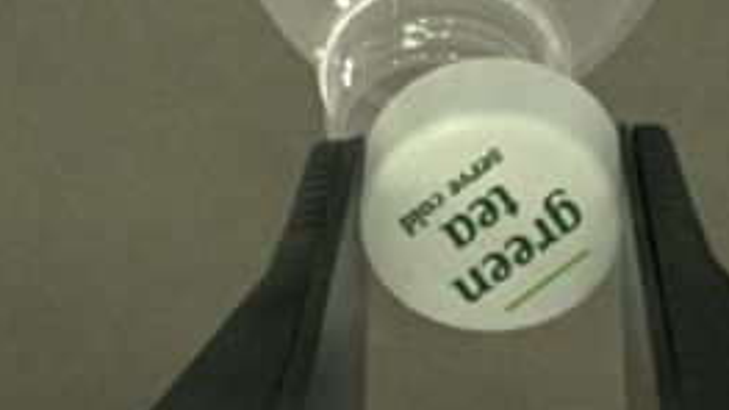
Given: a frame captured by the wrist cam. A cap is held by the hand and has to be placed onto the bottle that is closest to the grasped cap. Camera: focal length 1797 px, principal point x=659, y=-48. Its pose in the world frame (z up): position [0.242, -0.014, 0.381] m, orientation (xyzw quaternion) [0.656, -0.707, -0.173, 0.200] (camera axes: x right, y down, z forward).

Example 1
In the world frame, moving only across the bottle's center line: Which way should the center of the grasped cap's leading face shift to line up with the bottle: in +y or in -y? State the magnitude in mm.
6 mm +y
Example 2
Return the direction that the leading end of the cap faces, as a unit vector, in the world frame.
[-0.08, 0.02, -1.00]
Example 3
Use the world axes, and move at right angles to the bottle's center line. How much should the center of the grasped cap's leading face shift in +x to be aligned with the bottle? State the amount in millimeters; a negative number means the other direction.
4
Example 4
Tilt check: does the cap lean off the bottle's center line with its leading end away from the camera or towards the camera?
away
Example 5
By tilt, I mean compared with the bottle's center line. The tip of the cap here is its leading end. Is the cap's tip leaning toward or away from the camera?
It's leaning away from the camera.
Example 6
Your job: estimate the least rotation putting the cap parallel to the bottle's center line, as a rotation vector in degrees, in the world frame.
[-1, -5, 0]
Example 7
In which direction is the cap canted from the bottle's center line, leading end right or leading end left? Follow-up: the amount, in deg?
0.2 deg left
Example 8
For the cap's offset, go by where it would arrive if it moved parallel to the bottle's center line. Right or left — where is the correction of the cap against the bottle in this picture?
Left
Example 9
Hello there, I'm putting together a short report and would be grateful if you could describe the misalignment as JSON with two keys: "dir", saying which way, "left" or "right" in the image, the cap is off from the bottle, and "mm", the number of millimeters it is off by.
{"dir": "right", "mm": 7}
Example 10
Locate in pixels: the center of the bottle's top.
x=437, y=142
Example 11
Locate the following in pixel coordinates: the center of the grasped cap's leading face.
x=494, y=168
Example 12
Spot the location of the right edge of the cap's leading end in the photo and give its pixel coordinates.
x=622, y=175
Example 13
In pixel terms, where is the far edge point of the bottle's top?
x=432, y=225
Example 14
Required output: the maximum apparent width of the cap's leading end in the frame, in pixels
258
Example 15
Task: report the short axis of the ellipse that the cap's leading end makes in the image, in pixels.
217
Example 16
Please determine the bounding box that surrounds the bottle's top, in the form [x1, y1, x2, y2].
[331, 55, 540, 223]
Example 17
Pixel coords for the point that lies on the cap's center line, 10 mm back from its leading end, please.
x=493, y=216
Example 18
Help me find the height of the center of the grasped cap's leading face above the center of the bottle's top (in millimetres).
1
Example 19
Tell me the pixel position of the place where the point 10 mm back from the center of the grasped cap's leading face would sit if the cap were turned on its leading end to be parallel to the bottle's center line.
x=492, y=222
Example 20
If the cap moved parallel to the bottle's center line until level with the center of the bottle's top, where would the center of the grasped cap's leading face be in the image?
x=494, y=162
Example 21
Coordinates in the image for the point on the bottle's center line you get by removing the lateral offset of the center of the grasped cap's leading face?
x=436, y=148
